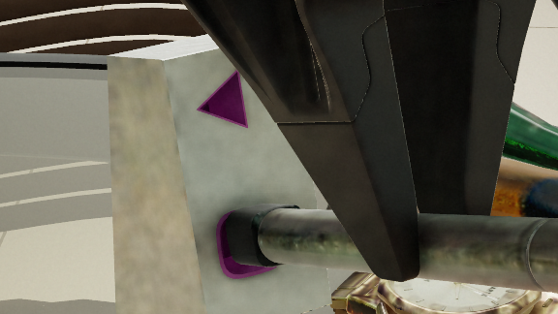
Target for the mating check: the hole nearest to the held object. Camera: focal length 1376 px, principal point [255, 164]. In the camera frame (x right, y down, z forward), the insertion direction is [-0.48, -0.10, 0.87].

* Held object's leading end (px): [252, 233]
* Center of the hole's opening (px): [250, 241]
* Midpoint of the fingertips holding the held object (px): [430, 268]
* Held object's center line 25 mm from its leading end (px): [304, 237]
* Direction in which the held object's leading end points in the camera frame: [-0.47, 0.01, 0.88]
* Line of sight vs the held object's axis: 28°

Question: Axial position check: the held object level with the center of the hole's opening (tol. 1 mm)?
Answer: Yes
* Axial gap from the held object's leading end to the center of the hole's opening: 0.9 mm
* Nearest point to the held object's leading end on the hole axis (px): [252, 241]
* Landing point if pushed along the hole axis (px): [250, 233]
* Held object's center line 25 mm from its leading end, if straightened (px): [305, 249]

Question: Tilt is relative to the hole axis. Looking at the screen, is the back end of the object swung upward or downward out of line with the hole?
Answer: upward

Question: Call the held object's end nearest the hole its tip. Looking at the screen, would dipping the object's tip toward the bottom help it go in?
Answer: No

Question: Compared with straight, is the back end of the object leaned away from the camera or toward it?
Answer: Toward the camera

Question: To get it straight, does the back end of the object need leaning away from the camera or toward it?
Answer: Away from the camera

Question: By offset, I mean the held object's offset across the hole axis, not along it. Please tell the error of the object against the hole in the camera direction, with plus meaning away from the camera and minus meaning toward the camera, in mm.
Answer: -0.7 mm
